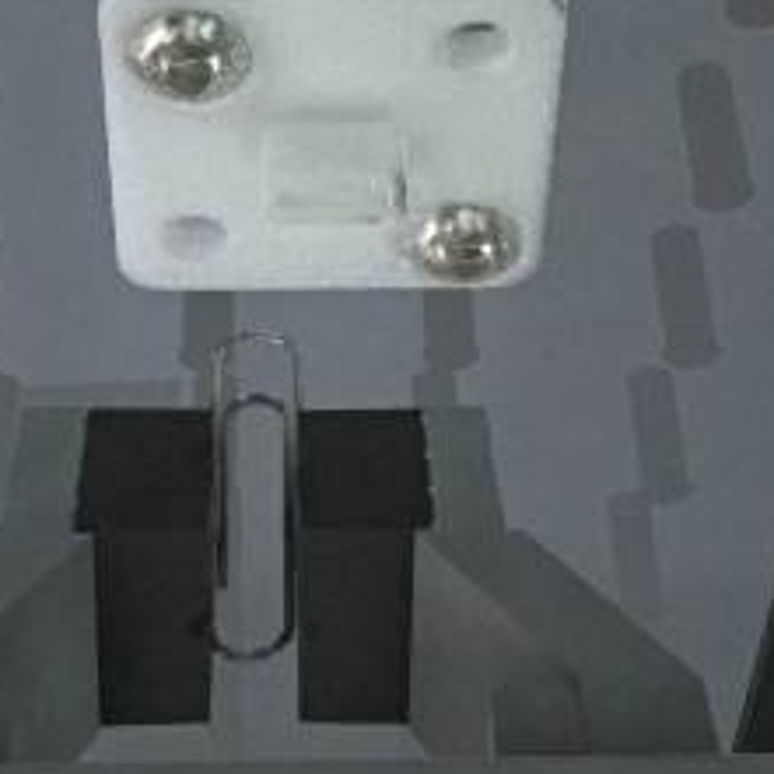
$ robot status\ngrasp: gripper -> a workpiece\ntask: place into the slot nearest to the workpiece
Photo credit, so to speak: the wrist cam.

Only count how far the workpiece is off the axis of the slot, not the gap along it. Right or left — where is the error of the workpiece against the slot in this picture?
Left

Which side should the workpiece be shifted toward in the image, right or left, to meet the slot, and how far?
Right, 6.8 mm

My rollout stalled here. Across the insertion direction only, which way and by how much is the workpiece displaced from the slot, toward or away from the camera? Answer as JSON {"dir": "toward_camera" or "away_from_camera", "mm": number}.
{"dir": "away_from_camera", "mm": 1.9}

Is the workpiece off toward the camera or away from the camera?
away from the camera
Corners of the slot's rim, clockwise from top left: [279, 192], [390, 191], [389, 209], [279, 209]
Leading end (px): [257, 331]
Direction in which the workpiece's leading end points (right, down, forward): [-0.04, -0.56, 0.82]
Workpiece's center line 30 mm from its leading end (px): [255, 611]
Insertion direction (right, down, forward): [-0.03, -0.69, 0.72]
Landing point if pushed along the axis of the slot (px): [258, 216]

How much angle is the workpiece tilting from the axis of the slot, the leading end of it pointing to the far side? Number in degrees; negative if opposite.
9.2

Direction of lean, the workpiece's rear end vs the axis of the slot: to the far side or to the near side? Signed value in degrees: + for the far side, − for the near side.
-9.2
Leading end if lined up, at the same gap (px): [337, 315]

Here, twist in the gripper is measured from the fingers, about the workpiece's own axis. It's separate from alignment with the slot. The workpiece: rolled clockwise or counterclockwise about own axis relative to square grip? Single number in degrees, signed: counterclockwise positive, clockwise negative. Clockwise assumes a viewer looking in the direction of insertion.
1.0

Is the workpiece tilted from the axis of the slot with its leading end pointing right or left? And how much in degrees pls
Left, 0.3°
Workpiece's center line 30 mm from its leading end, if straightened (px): [254, 650]
